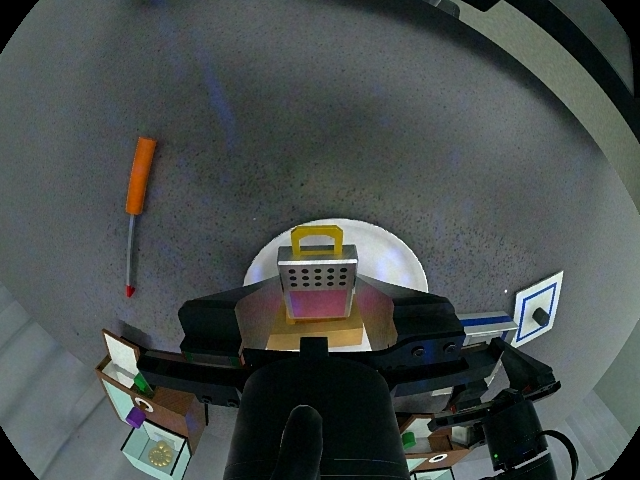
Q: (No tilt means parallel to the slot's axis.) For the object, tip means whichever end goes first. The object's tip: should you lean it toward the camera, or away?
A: away
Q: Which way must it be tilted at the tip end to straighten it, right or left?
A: right
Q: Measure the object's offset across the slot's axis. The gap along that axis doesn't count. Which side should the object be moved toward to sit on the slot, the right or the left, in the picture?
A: left
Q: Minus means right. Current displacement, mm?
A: -2.8 mm
